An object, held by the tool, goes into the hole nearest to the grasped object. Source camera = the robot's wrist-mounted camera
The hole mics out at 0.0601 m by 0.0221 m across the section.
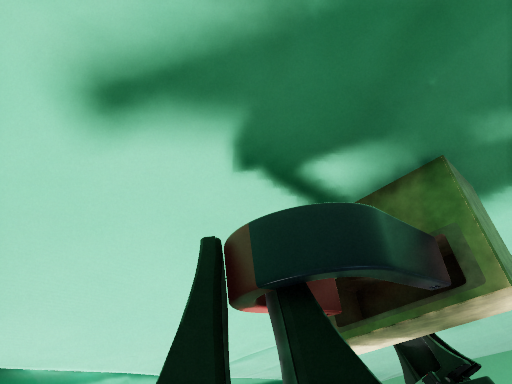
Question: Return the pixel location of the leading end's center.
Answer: [377, 279]
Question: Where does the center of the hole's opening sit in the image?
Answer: [387, 283]
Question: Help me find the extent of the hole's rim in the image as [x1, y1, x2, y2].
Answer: [326, 232, 468, 328]
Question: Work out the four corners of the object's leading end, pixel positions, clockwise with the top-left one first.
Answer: [317, 274], [435, 235], [453, 285], [326, 317]
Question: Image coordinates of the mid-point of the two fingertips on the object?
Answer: [243, 257]
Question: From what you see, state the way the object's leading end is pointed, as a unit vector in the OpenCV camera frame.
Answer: [0.68, 0.26, 0.69]
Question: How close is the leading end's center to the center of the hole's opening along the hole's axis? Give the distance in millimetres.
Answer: 4 mm
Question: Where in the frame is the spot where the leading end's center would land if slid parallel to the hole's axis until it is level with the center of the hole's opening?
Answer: [380, 280]
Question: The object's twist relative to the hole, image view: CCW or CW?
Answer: CW
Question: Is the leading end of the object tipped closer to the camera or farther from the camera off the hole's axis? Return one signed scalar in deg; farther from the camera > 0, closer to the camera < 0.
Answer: 3
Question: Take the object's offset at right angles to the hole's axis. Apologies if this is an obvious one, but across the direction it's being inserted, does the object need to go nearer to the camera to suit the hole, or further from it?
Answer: nearer
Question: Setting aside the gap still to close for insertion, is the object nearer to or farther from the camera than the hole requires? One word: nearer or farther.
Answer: farther
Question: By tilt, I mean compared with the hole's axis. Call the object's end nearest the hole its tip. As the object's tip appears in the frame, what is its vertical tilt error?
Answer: Tip tilted up
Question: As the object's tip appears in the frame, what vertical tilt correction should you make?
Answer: Tip tilted down
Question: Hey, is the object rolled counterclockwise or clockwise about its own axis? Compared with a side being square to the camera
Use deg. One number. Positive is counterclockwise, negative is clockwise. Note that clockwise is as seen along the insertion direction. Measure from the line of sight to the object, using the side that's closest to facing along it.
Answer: 26
